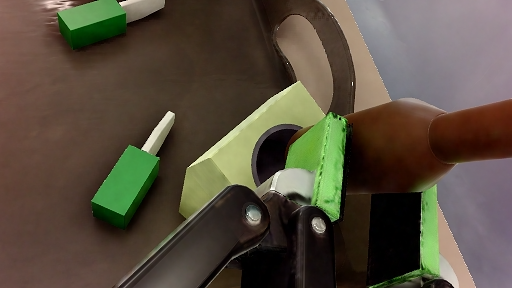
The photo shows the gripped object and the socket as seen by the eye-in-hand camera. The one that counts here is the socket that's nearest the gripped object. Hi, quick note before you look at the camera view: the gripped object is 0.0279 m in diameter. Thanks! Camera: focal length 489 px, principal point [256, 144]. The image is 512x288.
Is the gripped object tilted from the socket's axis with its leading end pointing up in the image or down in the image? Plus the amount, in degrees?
up, 4°

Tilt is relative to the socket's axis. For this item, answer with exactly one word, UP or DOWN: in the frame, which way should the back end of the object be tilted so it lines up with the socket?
UP

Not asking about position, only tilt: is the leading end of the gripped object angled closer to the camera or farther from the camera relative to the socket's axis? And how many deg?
farther, 4°

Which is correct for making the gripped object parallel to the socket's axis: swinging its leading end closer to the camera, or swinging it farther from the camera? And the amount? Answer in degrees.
closer, 4°

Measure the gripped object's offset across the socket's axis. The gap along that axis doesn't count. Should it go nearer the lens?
Yes

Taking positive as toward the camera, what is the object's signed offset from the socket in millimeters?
-10.6 mm

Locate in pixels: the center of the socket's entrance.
[291, 167]

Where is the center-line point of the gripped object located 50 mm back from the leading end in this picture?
[395, 147]

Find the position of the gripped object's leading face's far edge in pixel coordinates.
[343, 152]

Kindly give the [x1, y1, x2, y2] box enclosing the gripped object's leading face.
[284, 126, 345, 195]

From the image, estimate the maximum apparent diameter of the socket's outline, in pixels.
79 px

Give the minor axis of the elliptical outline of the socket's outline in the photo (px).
68 px

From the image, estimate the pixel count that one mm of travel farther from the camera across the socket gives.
2.2

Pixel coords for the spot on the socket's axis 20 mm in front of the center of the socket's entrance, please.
[319, 159]

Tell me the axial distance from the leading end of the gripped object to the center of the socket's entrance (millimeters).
1.6 mm

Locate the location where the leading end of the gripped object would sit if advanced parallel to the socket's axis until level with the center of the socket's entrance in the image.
[313, 161]

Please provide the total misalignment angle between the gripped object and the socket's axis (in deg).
6°
